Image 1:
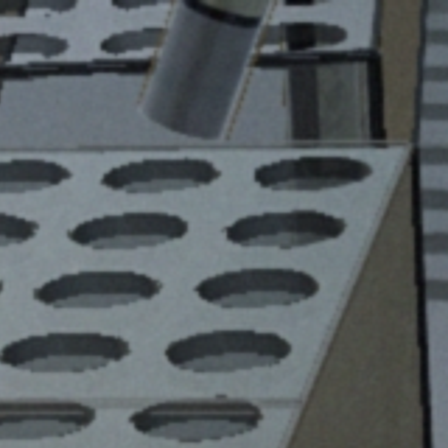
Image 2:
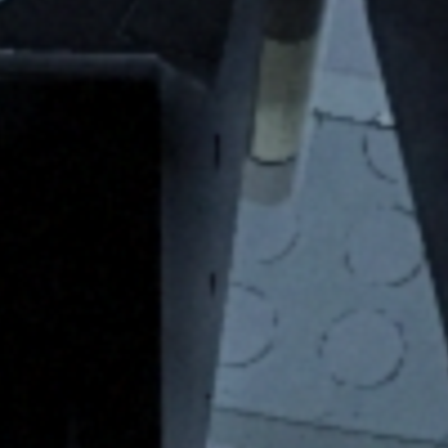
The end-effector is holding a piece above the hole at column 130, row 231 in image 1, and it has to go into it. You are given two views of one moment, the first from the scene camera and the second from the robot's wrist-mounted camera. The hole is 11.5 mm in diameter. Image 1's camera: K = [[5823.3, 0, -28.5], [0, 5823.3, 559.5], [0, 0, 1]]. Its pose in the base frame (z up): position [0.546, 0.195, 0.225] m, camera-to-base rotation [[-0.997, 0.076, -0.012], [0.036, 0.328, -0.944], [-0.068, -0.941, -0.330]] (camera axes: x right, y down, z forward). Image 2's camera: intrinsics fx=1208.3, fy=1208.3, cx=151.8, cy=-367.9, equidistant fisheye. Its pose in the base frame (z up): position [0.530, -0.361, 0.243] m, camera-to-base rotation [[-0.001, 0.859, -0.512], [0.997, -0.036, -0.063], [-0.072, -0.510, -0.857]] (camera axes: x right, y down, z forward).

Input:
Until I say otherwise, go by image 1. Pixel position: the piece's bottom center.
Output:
x=182, y=122
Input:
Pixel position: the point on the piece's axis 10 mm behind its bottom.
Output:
x=215, y=28
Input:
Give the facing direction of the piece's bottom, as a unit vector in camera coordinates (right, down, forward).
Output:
[-0.31, 0.89, 0.35]
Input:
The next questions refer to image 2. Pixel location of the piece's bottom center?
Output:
x=266, y=178
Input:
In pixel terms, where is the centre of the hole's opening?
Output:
x=256, y=223
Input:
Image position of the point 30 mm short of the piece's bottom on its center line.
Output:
x=281, y=63
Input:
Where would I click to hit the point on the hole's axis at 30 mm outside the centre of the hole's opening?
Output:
x=259, y=211
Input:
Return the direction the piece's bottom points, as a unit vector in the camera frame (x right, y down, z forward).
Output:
[0.02, 0.79, 0.61]
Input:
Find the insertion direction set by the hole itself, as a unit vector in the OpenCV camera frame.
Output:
[0.07, 0.51, 0.86]
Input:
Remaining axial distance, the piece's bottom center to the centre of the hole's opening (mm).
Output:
11.1 mm
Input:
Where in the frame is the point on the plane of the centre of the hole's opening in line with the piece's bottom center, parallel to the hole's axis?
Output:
x=265, y=184
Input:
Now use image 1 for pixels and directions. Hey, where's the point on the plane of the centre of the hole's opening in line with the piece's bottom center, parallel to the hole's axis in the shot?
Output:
x=188, y=231
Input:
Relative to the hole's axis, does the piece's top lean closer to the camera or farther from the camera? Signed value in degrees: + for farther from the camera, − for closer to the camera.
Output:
-2
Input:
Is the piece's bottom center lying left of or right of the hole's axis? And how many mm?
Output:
Right, 5.8 mm
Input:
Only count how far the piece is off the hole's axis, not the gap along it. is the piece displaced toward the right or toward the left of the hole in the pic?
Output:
toward the right
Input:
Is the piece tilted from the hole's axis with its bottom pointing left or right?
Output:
Left
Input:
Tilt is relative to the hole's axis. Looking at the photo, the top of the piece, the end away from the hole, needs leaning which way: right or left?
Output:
left
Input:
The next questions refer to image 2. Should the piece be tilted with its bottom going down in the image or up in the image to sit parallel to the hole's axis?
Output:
Up
